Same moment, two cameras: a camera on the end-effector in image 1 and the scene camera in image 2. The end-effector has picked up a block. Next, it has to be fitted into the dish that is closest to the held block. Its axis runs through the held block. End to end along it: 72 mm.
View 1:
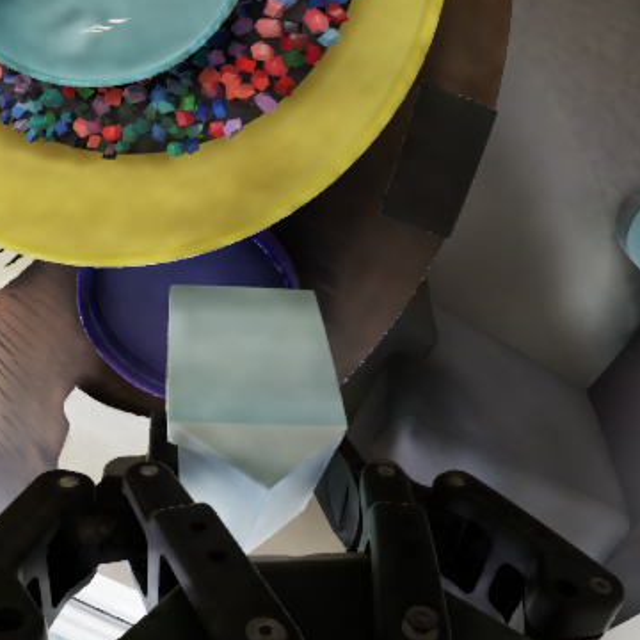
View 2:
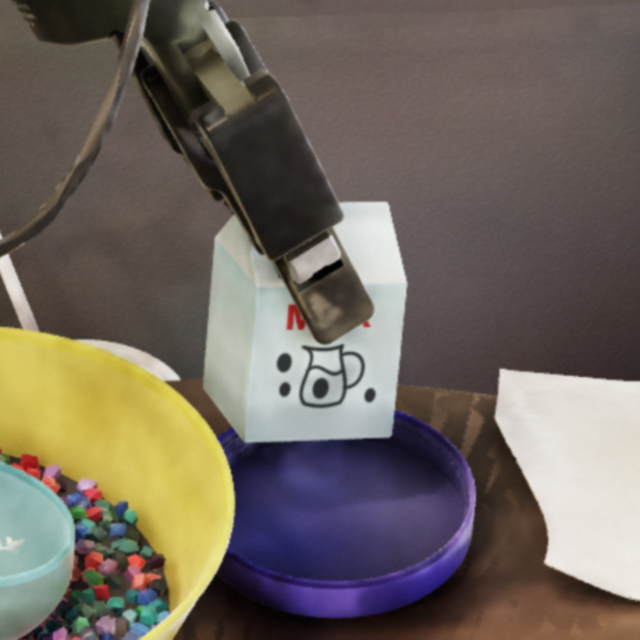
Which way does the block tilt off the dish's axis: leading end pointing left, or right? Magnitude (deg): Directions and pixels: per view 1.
left, 18°
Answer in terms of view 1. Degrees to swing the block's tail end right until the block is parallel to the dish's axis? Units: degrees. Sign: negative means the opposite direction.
-18
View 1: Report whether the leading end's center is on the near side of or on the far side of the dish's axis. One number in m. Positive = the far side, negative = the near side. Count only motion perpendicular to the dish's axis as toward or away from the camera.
-0.011
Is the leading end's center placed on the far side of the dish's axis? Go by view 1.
no
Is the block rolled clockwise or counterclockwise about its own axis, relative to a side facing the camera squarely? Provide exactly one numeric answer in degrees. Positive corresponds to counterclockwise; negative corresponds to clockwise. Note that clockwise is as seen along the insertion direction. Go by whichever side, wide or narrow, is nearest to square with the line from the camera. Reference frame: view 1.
-10
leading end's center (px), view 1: [234, 338]
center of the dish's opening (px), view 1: [181, 317]
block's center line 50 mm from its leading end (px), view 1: [242, 460]
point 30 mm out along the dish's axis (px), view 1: [157, 362]
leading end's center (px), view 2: [295, 413]
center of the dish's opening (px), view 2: [333, 488]
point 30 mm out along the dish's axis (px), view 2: [333, 418]
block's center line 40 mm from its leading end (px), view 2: [305, 299]
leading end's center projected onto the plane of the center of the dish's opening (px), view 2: [296, 446]
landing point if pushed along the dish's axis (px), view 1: [242, 317]
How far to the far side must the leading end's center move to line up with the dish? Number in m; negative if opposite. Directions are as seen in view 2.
-0.021
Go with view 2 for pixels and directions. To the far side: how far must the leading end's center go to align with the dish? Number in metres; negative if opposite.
-0.021
